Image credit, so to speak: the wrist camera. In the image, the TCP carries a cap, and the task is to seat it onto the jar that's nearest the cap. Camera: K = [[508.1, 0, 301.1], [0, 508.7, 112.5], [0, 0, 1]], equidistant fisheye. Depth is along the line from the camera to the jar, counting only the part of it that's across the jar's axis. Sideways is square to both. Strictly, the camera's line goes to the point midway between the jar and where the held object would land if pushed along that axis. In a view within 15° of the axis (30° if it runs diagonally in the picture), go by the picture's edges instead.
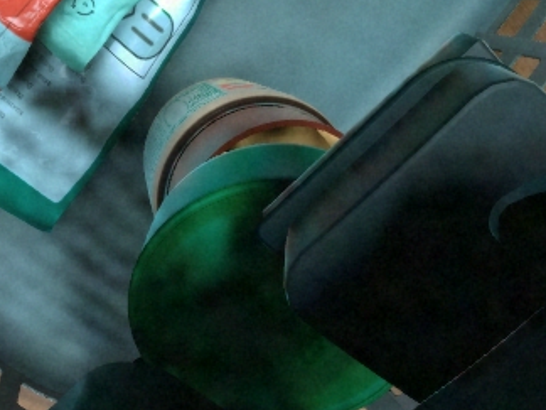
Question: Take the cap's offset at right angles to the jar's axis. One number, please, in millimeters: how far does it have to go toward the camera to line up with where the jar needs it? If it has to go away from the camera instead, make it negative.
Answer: +1.5 mm

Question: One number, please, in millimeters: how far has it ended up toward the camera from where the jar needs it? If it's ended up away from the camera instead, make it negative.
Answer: -1.5 mm

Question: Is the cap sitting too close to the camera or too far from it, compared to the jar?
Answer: Too far

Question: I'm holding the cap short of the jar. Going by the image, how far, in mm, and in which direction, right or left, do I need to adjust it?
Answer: 9.1 mm, right

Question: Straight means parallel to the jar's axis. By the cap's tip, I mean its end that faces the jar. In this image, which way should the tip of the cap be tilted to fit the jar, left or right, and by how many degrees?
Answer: Left, 15 degrees
